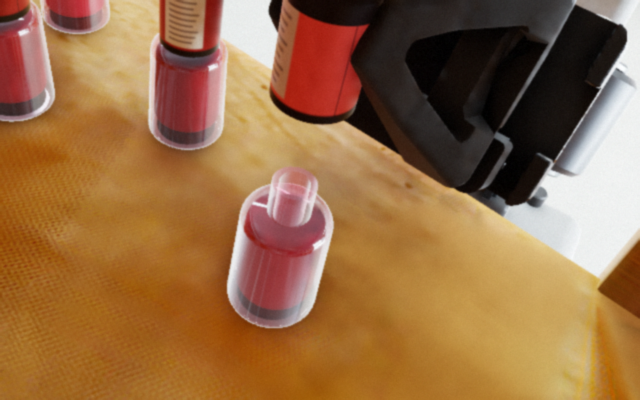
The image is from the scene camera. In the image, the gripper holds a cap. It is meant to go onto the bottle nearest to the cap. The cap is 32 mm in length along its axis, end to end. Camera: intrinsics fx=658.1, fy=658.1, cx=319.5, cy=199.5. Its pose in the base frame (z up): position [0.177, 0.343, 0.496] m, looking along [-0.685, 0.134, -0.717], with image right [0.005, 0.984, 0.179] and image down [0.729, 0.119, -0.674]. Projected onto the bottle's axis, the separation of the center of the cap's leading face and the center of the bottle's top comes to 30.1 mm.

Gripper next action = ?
It's lined up and straight, so push it straight on.

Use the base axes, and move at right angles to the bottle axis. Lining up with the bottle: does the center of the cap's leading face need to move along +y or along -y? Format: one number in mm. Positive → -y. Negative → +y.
0

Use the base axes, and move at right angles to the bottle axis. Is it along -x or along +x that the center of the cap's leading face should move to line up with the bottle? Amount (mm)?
+x, 1 mm

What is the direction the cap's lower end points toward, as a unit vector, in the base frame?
[0.03, -0.01, -1.00]

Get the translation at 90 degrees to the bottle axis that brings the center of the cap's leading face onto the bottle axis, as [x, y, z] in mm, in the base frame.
[0.5, 0.3, 0.0]

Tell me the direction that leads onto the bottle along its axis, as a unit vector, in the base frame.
[0.00, 0.00, -1.00]
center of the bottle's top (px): (295, 182)
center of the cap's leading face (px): (312, 96)
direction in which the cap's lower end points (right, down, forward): [-0.19, 0.70, 0.69]
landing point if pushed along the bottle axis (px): (294, 181)
